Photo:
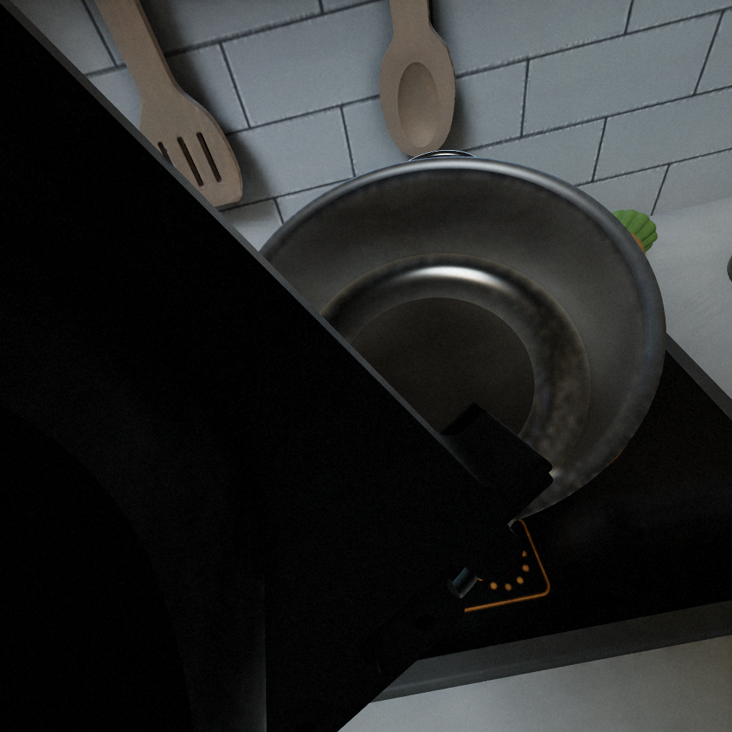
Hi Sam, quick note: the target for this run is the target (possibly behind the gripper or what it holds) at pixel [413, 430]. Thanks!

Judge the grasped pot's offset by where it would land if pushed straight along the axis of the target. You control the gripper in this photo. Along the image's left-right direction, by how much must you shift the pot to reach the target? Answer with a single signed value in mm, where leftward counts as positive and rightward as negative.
+11.2 mm

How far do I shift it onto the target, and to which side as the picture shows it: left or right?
11.2 mm to the left

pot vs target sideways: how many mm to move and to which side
11.2 mm, left

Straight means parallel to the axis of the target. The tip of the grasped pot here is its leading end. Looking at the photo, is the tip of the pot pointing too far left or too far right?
It's pointing too far right.

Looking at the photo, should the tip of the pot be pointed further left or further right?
It should be pointed further left.

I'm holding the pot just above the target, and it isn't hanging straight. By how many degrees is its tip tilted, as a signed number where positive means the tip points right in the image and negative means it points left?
2°

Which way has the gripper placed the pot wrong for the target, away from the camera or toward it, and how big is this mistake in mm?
Toward the camera, 5.1 mm.

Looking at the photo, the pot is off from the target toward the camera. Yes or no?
Yes

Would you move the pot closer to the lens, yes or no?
No

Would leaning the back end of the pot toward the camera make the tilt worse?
Yes
